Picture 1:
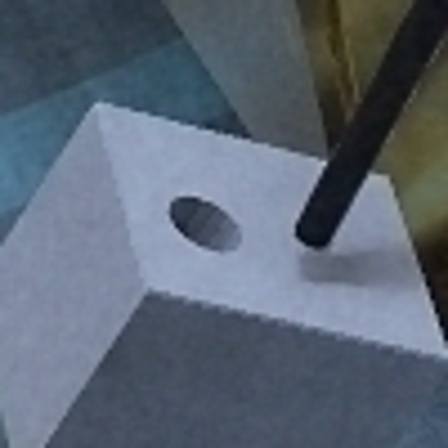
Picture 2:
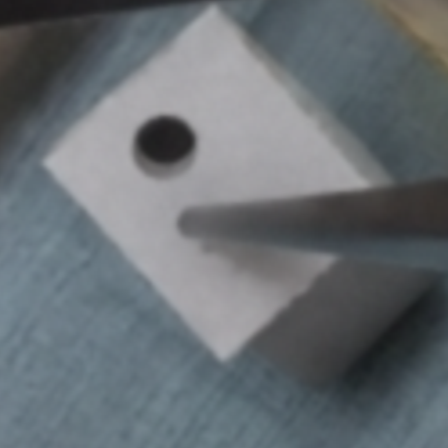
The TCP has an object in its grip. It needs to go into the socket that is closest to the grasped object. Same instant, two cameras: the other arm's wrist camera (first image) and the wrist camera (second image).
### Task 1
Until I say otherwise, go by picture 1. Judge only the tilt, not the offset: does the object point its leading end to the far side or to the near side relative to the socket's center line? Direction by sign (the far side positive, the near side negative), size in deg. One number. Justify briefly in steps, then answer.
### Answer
If it were straight, the object would be seen about 58° from end-on
It's seen about 69° from end-on
Its tail end leans 69 - 58 = 11° to the far side, so its leading end points to the near side
=> -11

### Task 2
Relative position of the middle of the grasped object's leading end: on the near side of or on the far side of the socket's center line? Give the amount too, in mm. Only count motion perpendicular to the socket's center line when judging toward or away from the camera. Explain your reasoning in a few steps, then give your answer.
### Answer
Leading end at (308, 241), socket at (205, 224)
Gap along the axis ≈ 3.8 mm
Pushed straight in, it lands at (292, 266)
Its miss has a component of 11.3 px to the far side
Scale that way ≈ 4.8 px/mm
Offset = 11.3 / 4.8 = 2.4 mm
=> Far side, 2.4 mm

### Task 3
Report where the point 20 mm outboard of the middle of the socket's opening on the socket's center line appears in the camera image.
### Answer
(292, 94)

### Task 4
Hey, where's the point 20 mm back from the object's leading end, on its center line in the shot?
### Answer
(388, 93)

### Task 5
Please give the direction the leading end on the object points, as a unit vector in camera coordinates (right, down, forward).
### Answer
[-0.49, 0.86, 0.17]

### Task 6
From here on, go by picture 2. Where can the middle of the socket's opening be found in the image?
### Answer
(164, 147)

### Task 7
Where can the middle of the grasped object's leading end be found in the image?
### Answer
(191, 222)

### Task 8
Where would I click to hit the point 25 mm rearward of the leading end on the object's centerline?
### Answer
(224, 222)

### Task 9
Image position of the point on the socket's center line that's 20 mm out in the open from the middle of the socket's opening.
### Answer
(162, 162)

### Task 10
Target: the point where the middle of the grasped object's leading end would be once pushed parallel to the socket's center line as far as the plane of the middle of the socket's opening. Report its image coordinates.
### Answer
(191, 219)

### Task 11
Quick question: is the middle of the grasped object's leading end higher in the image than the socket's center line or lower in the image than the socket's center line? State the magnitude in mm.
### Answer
Lower, 10.2 mm

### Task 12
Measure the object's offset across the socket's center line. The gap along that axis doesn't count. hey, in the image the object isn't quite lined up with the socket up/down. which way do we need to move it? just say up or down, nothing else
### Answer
up
